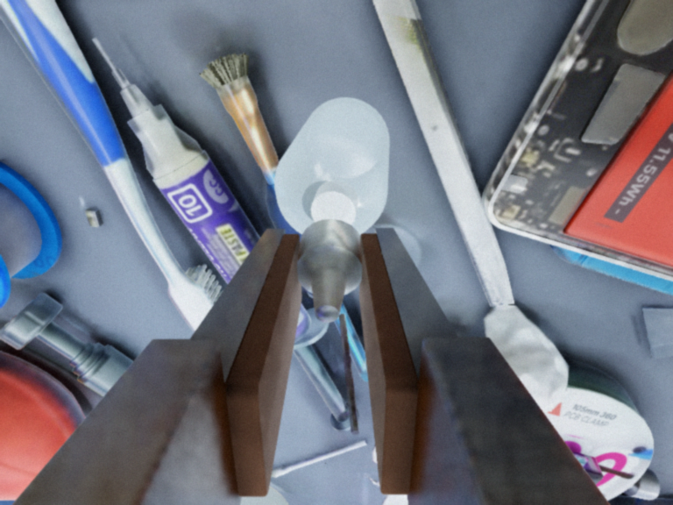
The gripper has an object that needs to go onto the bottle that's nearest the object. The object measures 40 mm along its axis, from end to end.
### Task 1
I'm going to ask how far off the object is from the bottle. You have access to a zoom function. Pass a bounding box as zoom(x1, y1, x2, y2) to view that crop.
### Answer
zoom(220, 120, 480, 380)
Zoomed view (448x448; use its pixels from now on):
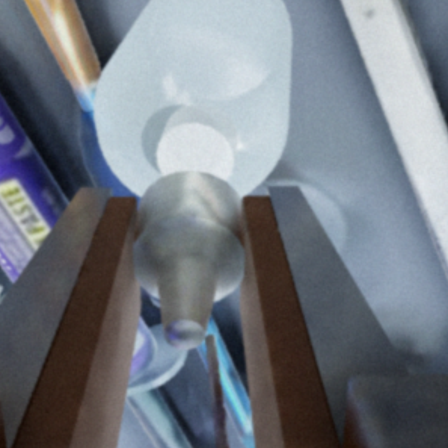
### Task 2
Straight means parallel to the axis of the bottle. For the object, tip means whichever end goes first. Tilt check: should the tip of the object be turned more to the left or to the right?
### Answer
right
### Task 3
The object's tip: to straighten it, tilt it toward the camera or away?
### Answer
Away, by 3°.
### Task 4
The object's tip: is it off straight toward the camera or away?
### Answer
Toward, by 3°.
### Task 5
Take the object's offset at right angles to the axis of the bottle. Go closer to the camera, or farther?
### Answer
Closer.
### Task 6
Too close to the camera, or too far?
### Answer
Too far.
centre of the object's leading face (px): (191, 215)
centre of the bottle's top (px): (195, 159)
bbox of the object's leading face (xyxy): [138, 171, 243, 256]
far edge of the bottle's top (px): (187, 192)
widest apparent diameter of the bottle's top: 78 px
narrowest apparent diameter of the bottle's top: 69 px
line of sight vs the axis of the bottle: 28 deg
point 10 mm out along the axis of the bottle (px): (184, 200)
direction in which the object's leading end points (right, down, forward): [0.02, -0.60, 0.80]
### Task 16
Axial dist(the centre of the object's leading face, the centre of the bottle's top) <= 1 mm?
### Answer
no
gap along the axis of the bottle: 5.2 mm
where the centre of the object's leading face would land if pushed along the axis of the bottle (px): (196, 194)
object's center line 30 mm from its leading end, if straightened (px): (148, 401)
